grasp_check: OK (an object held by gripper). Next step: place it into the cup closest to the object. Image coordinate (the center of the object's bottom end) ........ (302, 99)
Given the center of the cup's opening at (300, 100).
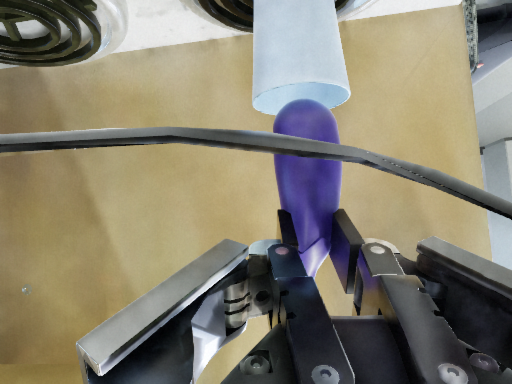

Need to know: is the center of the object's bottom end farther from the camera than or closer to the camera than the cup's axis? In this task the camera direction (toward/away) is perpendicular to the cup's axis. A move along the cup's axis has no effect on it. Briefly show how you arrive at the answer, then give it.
Leading end at (302, 99), cup at (300, 100)
Gap along the axis ≈ 2.6 mm
Pushed straight in, it lands at (301, 93)
Its miss has a component of 7.0 px closer to the camera
Scale that way ≈ 0.69 px/mm
Offset = 7.0 / 0.69 = 10.1 mm
So: Closer
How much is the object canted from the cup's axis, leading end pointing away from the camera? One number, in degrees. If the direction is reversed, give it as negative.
-3
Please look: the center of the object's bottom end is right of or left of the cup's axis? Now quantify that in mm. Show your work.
Leading end at (302, 99), cup at (300, 100)
Gap along the axis ≈ 2.6 mm
Pushed straight in, it lands at (301, 93)
Its miss has a component of 1.5 px right
Scale that way ≈ 2.08 px/mm
Offset = 1.5 / 2.08 = 0.7 mm
So: 0.7 mm right
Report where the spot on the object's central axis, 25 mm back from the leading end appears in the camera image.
(305, 151)
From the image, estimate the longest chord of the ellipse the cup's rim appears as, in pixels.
94
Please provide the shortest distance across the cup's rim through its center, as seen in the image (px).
30
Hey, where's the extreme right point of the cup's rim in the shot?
(348, 95)
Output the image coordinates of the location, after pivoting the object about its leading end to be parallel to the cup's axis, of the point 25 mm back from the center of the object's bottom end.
(306, 151)
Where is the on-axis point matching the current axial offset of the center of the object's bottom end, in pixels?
(301, 106)
